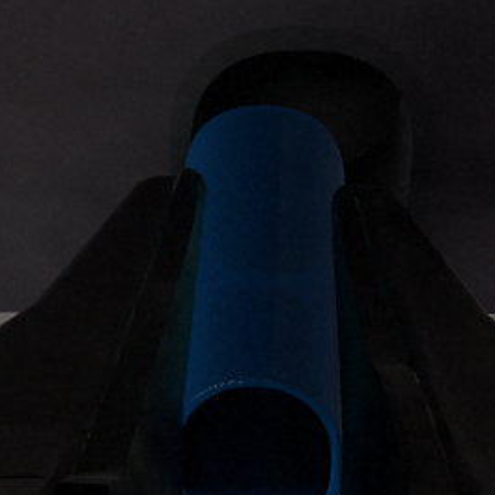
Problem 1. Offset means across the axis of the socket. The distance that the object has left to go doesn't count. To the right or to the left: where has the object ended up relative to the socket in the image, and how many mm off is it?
To the left, 3.6 mm
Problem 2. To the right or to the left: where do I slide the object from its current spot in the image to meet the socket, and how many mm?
To the right, 3.6 mm
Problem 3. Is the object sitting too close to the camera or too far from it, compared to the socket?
Too far
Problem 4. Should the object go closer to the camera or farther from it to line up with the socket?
Closer
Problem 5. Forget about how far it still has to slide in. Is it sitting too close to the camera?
No
